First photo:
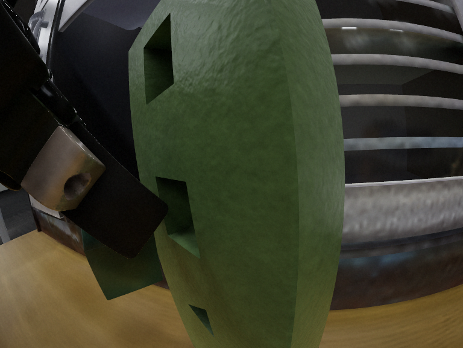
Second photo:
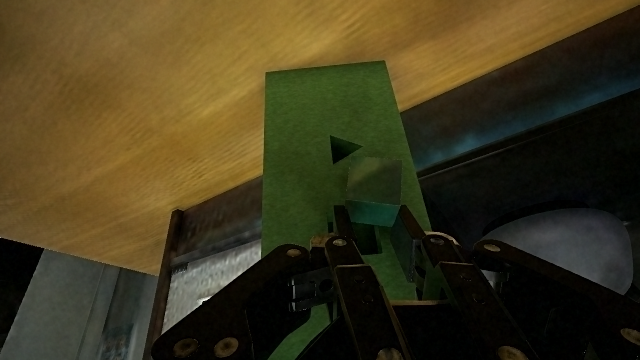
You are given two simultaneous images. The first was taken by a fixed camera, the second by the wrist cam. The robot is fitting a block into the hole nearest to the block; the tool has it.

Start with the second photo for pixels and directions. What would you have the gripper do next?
Twist the block 13 deg counterclockwise, as seen from its back end. Move the block 7.6 mm left and 13.2 mm toward the camera. Then guide it straight in.
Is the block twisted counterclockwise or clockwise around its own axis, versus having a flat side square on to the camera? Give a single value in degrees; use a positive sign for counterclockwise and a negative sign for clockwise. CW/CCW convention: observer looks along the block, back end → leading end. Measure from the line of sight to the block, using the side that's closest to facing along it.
+4
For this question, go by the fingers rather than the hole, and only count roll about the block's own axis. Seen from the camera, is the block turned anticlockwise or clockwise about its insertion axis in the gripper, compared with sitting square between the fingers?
Clockwise
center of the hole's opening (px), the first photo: (174, 214)
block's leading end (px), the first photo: (147, 240)
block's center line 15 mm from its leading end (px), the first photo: (113, 251)
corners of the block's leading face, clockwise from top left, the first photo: (133, 202), (154, 231), (163, 280), (142, 247)
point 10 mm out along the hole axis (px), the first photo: (150, 222)
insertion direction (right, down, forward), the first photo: [0.74, -0.20, 0.64]
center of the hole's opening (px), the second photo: (353, 231)
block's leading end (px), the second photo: (370, 202)
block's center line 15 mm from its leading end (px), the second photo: (372, 189)
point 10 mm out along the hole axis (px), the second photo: (353, 224)
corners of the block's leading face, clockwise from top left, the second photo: (349, 180), (395, 185), (392, 227), (344, 221)
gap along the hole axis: 11.0 mm
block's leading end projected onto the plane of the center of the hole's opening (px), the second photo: (369, 211)
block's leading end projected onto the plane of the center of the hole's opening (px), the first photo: (169, 232)
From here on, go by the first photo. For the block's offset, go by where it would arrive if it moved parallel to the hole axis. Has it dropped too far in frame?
Yes
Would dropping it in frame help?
No
